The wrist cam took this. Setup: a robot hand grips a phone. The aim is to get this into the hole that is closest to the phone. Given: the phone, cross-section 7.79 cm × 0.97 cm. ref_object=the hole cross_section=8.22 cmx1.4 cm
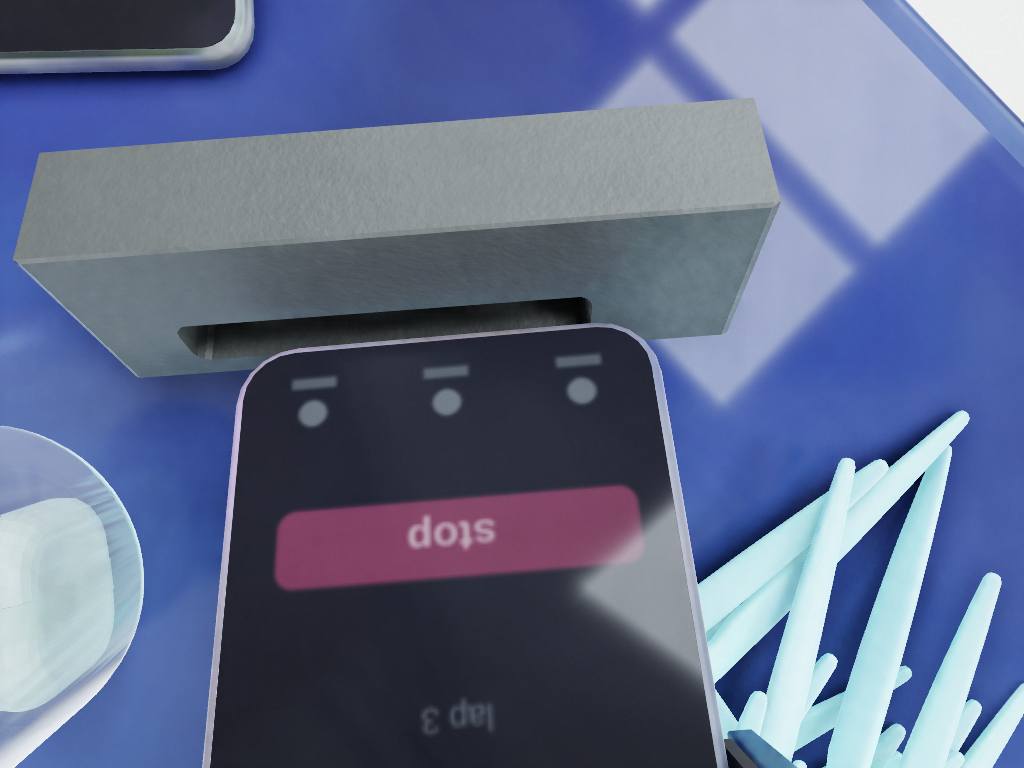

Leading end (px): (447, 343)
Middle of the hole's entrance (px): (388, 329)
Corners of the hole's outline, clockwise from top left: (170, 327), (593, 296), (589, 331), (199, 360)
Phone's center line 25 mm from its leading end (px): (452, 466)
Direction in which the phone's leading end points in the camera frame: [-0.07, -0.89, 0.44]
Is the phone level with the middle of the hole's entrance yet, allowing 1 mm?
No
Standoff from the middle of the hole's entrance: 7.3 mm
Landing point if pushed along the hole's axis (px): (446, 310)
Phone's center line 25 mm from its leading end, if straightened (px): (451, 466)
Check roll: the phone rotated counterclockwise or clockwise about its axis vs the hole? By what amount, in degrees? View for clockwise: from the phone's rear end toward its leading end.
0.8 degrees counterclockwise
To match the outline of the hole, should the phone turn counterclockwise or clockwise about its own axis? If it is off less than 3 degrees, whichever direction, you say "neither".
neither
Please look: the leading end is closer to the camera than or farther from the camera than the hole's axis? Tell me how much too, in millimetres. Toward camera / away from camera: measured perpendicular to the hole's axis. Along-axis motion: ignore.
7.4 mm closer
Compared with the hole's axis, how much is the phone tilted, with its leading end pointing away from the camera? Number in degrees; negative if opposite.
0.6
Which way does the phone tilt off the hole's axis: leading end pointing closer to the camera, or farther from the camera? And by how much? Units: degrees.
0.6 degrees farther
